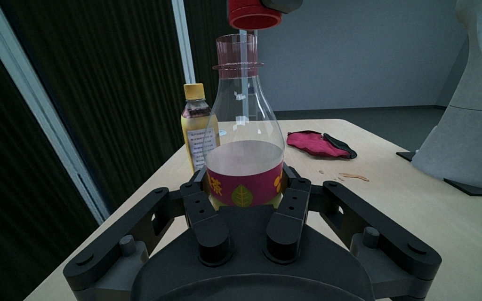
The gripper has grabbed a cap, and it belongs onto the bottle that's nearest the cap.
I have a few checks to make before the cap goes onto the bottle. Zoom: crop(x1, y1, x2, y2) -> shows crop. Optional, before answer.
crop(180, 0, 320, 140)
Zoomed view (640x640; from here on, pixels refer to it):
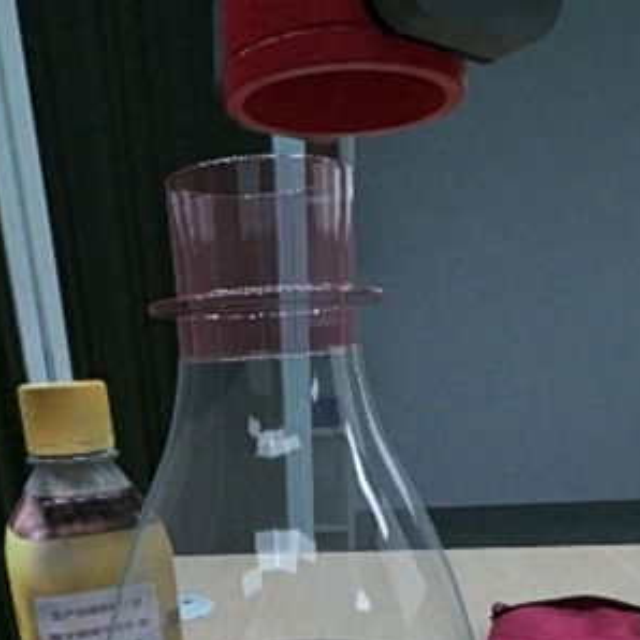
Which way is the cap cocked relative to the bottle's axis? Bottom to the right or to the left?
left
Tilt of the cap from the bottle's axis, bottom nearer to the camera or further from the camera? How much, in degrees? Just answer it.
0°
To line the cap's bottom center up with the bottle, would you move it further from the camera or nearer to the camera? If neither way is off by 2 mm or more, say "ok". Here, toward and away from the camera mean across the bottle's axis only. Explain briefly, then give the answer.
Bottom at [343, 105], bottle at [259, 176]
Gap along the axis ≈ 6.2 mm
Pushed straight on, it lands at [344, 165]
Its miss has a component of 5.2 px nearer to the camera
Scale that way ≈ 1.73 px/mm
Offset = 5.2 / 1.73 = 3.0 mm
Final answer: further
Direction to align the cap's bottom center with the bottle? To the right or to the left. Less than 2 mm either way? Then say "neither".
left
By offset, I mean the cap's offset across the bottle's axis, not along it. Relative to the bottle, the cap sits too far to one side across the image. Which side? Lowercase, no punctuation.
right
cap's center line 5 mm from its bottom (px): [344, 54]
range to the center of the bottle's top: 11.6 cm
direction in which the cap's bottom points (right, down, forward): [0.02, 0.91, 0.42]
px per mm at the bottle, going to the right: 7.5
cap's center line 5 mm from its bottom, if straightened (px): [343, 54]
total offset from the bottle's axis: 11.4 mm
